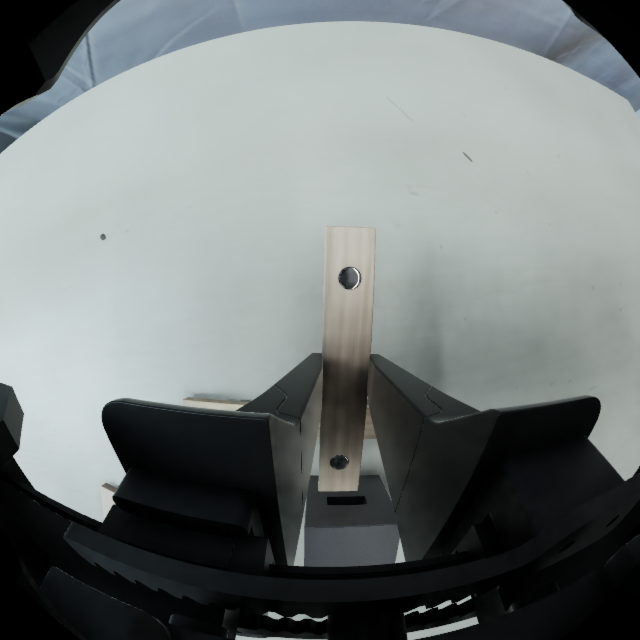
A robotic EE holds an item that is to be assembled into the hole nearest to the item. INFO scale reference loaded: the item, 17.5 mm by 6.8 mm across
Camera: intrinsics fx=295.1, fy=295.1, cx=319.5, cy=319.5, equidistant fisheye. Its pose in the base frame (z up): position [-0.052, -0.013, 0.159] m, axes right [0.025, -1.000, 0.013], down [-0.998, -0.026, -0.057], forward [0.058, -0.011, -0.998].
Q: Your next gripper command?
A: Swing the item's tail end 13° further from the camera, pivoting on its leading end. Shift the item 4.5 mm to the right and 8.5 mm further from the camera. Then guide it straight in.
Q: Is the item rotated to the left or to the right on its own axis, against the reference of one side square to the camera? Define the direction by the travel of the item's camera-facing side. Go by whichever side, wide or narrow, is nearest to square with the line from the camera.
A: right
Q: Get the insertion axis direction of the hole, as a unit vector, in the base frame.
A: [-1.00, 0.00, 0.00]
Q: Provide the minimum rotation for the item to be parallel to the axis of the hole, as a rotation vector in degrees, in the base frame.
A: [0, 13, 0]
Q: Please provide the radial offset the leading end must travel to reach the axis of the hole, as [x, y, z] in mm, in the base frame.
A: [0.0, -5.5, -7.9]
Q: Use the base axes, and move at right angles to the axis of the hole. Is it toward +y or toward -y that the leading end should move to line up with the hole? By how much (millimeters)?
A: 5.5 mm -y
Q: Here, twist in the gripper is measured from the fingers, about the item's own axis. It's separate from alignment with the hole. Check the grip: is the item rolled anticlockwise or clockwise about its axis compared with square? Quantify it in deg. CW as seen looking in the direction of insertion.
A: 0°
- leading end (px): (337, 487)
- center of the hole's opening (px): (346, 500)
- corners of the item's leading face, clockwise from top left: (318, 482), (356, 482), (357, 491), (318, 491)
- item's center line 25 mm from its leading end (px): (340, 443)
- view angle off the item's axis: 48°
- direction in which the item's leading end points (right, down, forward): [-0.02, 0.99, 0.17]
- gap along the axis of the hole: 12.7 mm
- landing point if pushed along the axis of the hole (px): (336, 509)
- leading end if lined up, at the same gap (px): (348, 479)
